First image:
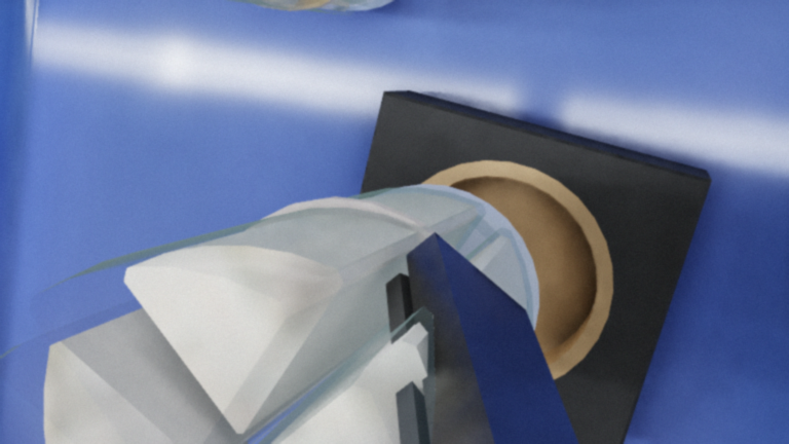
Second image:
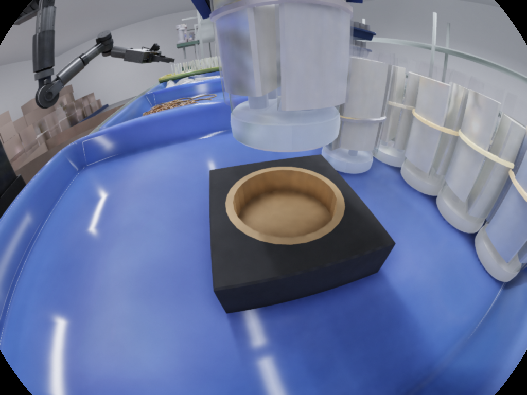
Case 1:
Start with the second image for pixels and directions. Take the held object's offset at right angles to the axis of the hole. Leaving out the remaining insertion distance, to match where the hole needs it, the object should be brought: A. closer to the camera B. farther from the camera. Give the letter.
A
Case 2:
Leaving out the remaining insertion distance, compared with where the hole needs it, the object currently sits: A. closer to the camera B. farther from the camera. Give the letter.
B
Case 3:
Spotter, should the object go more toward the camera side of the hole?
Yes
